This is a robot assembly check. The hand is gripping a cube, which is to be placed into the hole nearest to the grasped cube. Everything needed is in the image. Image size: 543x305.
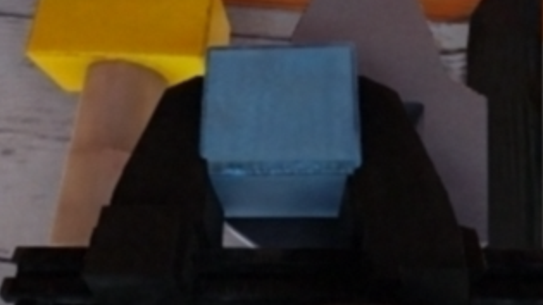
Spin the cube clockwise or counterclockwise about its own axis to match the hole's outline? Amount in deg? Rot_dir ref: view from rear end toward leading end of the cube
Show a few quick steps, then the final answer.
Across its leading end, its midline runs from (222, 162) to (346, 161)
Matched to the hole, that would run from (223, 157) to (346, 167)
So it's rolled about 6° counterclockwise
Final answer: Clockwise, 6°
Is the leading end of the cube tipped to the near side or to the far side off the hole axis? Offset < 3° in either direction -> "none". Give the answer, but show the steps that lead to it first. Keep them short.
If it were straight, the cube would be seen about 19° from end-on
It's seen about 23° from end-on
Its rear end leans 23 - 19 = 4° to the far side, so its leading end points to the near side
Final answer: Near side
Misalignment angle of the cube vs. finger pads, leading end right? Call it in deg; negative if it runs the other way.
0
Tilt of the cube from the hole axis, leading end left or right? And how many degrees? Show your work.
Leading end at (283, 162)
20 mm back along its center line: (280, 125)
If it were straight, that would be at (273, 132)
The difference has a component of 8.4 px right
At about 4.78 px/mm, that's 8.4 / 4.78 = 1.8 mm
Its rear end leans asin(1.8 / 20) = 5° that way, so its leading end points left
Final answer: Left, 5°
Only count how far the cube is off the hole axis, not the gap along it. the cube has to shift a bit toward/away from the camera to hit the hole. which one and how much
away, 0.8 mm
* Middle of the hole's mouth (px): (352, 159)
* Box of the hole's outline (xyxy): [279, 97, 424, 227]
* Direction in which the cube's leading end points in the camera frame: [0.08, 0.37, 0.93]
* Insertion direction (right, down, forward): [0.16, 0.29, 0.94]
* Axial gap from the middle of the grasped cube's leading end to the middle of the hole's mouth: 8.0 mm
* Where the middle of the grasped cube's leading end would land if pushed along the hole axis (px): (287, 171)
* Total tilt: 6°
